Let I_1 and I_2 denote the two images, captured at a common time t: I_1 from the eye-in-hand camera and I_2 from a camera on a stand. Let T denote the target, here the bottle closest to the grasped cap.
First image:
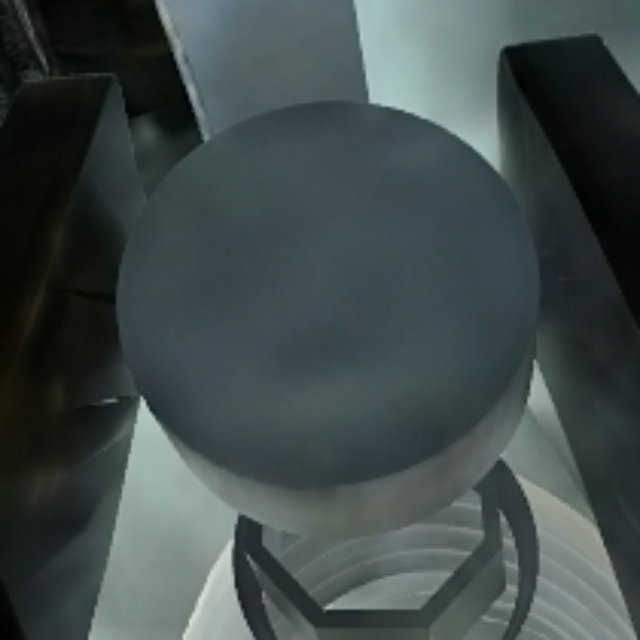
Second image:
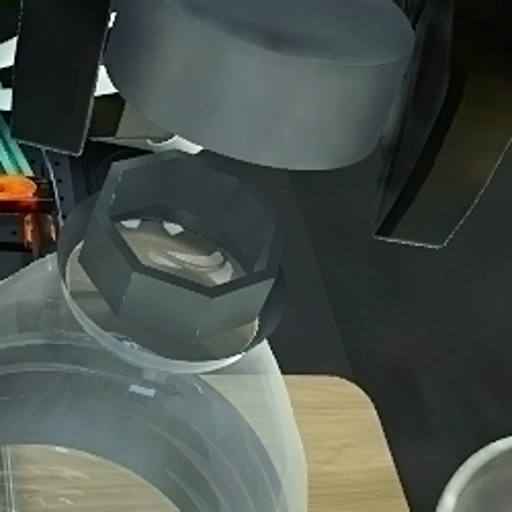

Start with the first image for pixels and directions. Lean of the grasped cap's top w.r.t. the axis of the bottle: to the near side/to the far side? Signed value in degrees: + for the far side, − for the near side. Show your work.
Lower end at (338, 338)
10 mm back along its center line: (323, 275)
If it were straight, that would be at (317, 249)
The difference has a component of 23.9 px to the near side
At about 11.71 px/mm, that's 23.9 / 11.71 = 2.0 mm
Its top leans asin(2.0 / 10) = 12° that way, so its lower end points to the far side
So: -12

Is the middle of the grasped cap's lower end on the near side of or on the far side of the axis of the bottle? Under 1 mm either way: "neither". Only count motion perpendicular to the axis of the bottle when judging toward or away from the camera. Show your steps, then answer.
The first image: lower end at (338, 338), bottle at (370, 497)
The second image: lower end at (243, 94), bottle at (193, 218)
Let g be the gap along the axis, d the offset away from the first image's camera, and s the offset to the right in the first image
s ≈ 0.5 mm
In the first image it looks 11.0 mm out along the axis: 0.47 g + 0.88 d = 11.0
In the second image it looks 13.1 mm out along the axis: 0.73 g - 0.65 d - 0.19 s = 13.1
Solving: g = 19.8 mm, d = 1.9 mm
So: Far side
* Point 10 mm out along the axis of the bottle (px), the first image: (354, 434)
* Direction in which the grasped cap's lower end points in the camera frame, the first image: [0.15, 0.60, 0.78]
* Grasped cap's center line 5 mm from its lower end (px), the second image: (258, 48)
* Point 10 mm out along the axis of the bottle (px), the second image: (219, 153)
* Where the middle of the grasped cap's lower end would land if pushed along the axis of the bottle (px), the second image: (189, 230)
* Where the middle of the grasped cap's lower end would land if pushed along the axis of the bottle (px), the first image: (370, 474)
